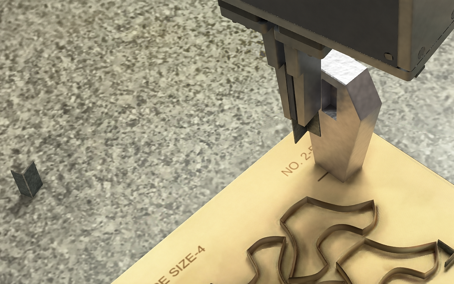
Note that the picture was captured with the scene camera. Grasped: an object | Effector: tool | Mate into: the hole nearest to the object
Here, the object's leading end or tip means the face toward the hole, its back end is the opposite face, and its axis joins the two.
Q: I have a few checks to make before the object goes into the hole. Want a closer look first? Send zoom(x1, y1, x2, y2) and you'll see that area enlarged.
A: zoom(260, 50, 370, 160)
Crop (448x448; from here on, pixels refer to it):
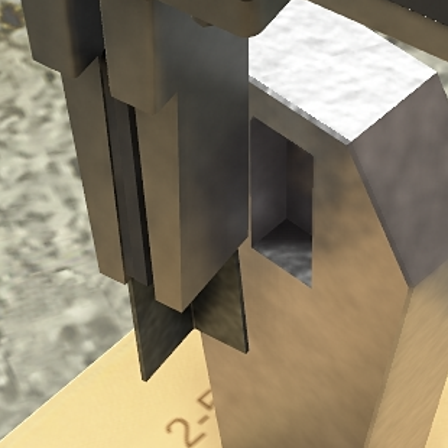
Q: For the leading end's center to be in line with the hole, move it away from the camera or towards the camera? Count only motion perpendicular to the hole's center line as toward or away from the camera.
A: Towards
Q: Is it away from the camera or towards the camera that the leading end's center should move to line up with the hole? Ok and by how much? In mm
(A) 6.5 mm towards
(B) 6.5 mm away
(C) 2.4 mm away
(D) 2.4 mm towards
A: A
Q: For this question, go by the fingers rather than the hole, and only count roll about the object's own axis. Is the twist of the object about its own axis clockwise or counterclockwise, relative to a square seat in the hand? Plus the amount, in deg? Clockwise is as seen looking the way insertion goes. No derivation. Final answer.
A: 1° counterclockwise
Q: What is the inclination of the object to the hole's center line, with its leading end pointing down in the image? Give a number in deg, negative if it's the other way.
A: -8
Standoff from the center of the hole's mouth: 11.5 mm
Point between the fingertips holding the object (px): [173, 249]
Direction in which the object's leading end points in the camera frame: [0.62, -0.66, 0.42]
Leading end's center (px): [214, 277]
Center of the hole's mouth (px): [281, 202]
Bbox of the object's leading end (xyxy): [177, 202, 249, 350]
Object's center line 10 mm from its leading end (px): [170, 327]
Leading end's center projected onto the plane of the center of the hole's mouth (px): [272, 229]
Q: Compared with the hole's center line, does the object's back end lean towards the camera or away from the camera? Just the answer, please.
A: Towards
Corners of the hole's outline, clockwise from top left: [250, 114], [313, 155], [311, 288], [251, 247]
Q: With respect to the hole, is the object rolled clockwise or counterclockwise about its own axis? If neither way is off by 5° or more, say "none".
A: none
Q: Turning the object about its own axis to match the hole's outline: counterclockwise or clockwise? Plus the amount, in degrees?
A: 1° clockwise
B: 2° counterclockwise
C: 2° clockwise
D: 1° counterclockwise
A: C
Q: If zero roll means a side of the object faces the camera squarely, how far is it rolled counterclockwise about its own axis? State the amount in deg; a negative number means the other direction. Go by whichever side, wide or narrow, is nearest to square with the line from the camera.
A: +29
